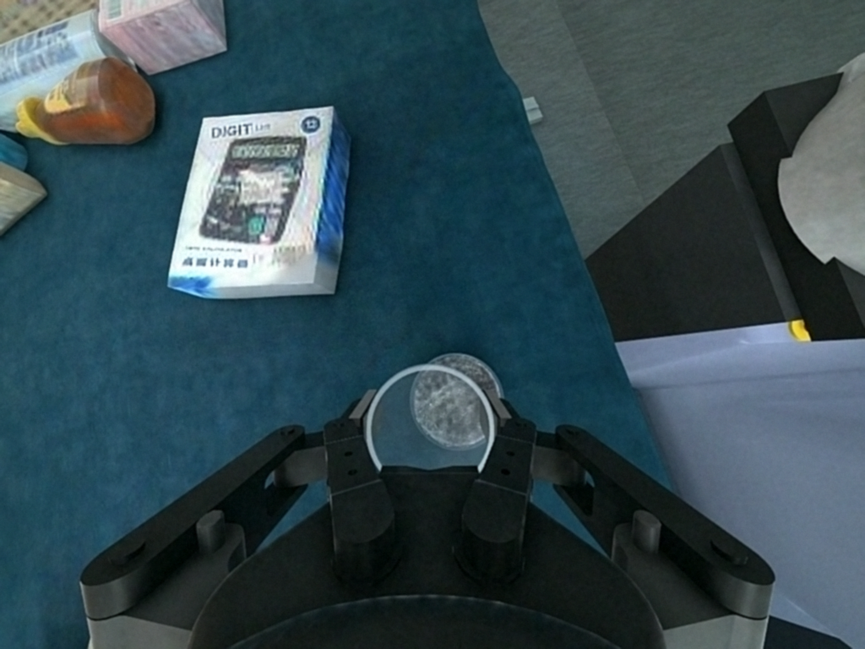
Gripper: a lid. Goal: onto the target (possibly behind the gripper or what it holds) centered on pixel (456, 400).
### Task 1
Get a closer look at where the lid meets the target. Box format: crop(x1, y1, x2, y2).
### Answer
crop(320, 320, 540, 540)
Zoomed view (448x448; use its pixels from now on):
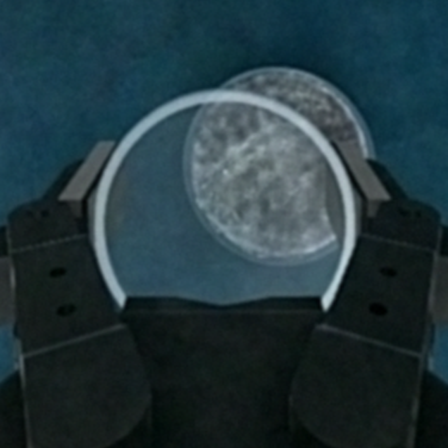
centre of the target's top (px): (277, 164)
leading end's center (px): (225, 213)
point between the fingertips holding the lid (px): (225, 177)
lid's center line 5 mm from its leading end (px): (224, 220)
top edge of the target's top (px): (275, 66)
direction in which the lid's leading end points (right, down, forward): [0.00, 0.06, 1.00]
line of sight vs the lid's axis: 18°
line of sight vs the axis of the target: 9°

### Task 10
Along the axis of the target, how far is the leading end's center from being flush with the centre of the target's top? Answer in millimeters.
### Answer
Can't tell exactly when looking along the axis: probably 18 to 36 mm. A side view would settle it.
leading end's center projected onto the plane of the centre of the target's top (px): (240, 186)
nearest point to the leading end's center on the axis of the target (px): (271, 185)

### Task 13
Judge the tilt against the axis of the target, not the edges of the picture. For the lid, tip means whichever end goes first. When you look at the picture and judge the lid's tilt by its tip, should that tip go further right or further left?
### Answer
The tip should go further right.

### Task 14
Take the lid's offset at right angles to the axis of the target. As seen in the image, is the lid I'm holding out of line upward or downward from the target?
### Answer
downward

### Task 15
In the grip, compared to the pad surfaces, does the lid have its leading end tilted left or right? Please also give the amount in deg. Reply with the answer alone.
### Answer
0°

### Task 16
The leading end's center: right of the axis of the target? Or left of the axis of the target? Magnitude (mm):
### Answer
left, 11.1 mm

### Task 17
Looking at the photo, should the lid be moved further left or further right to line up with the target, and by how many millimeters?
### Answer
Further right, 11.1 mm
